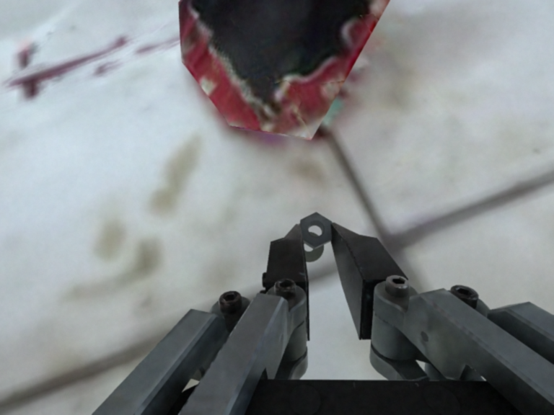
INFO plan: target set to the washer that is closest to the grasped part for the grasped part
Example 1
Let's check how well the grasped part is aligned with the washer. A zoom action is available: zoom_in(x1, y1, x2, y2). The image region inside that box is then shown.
zoom_in(270, 180, 370, 280)
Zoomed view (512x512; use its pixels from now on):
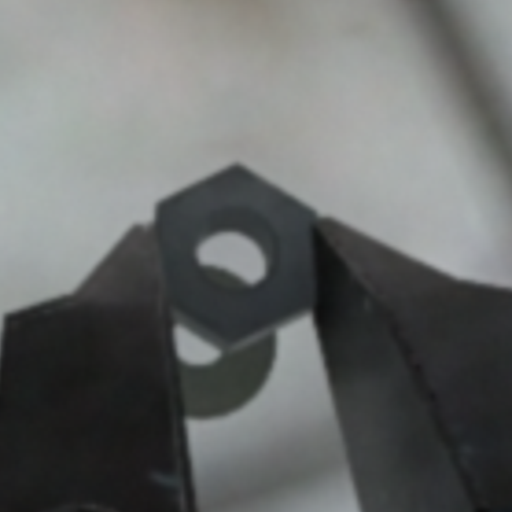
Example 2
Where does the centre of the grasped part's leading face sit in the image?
(229, 268)
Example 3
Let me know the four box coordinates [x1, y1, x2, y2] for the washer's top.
[119, 262, 277, 417]
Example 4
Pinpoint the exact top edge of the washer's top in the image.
(195, 262)
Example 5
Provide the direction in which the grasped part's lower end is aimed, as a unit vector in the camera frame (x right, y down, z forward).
[0.06, 0.30, 0.95]
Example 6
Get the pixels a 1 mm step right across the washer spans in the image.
9.9
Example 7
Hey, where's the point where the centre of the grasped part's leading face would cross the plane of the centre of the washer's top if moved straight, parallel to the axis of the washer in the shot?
(223, 289)
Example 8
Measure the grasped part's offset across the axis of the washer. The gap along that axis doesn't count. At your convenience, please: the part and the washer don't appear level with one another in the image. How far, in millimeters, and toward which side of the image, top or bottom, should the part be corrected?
Toward the bottom, 5.1 mm
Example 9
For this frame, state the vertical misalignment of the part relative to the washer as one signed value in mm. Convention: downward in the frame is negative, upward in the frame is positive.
+5.1 mm
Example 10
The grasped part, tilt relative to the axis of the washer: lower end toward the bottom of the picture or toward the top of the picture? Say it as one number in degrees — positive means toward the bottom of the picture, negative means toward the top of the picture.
-4
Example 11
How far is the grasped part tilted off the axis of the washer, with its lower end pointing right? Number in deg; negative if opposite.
0
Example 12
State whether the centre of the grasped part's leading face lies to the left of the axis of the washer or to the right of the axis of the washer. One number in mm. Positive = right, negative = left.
2.8
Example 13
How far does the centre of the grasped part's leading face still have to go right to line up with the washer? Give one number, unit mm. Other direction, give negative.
-2.8
